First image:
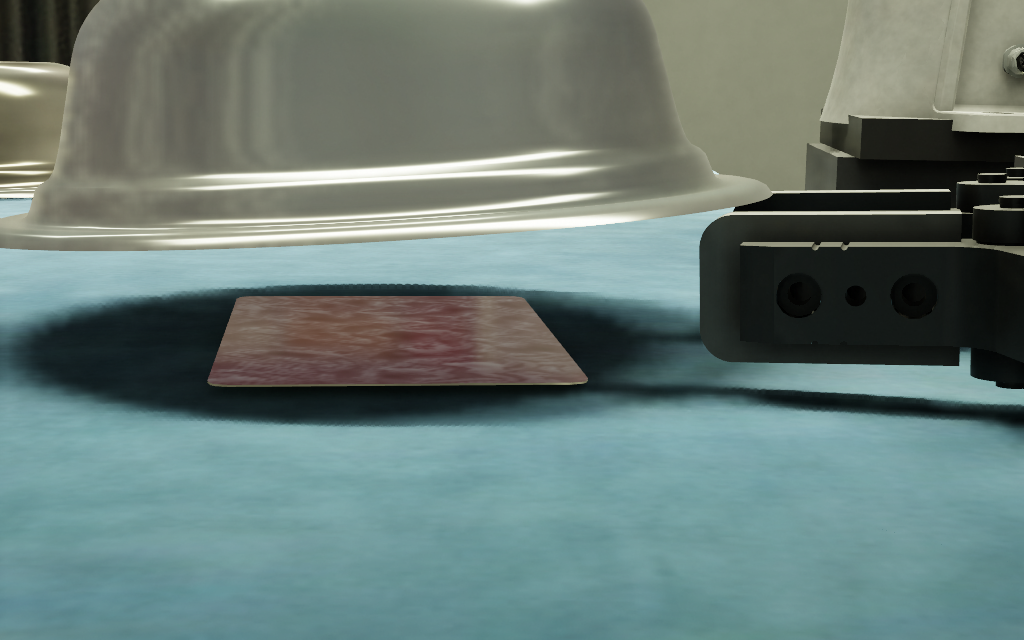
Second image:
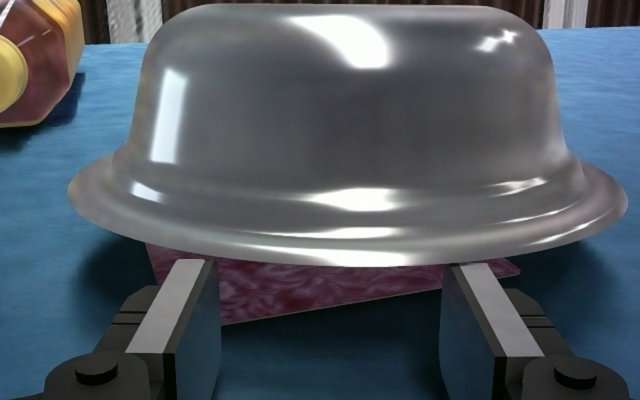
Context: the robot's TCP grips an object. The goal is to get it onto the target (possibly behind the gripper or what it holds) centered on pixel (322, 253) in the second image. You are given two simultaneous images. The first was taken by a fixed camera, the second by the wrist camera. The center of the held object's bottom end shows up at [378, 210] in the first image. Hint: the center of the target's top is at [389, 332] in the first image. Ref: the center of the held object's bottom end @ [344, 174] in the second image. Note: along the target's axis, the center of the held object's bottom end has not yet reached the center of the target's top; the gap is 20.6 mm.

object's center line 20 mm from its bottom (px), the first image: [370, 95]
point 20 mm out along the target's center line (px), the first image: [390, 217]
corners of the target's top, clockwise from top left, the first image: [235, 295], [524, 295], [594, 382], [202, 385]
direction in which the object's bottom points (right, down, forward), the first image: [0.05, 0.99, 0.13]
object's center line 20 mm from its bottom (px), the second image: [345, 97]
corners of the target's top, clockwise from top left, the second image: [141, 236], [422, 200], [527, 273], [171, 333]
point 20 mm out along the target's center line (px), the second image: [322, 181]
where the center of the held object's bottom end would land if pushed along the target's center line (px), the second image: [343, 247]
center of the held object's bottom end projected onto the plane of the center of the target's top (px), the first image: [377, 326]

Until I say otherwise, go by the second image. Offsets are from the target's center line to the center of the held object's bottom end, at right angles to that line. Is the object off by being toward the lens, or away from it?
Away from the lens, 4.1 mm.

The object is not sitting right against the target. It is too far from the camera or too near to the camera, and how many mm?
Too far from the camera, by 4.1 mm.

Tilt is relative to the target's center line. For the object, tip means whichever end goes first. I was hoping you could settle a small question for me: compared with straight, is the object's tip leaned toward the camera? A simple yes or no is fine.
Yes

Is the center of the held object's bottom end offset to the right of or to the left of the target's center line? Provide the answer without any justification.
right

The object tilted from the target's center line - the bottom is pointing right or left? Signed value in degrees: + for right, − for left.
-0.7

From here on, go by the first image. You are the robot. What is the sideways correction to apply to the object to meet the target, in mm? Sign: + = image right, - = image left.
+2.1 mm
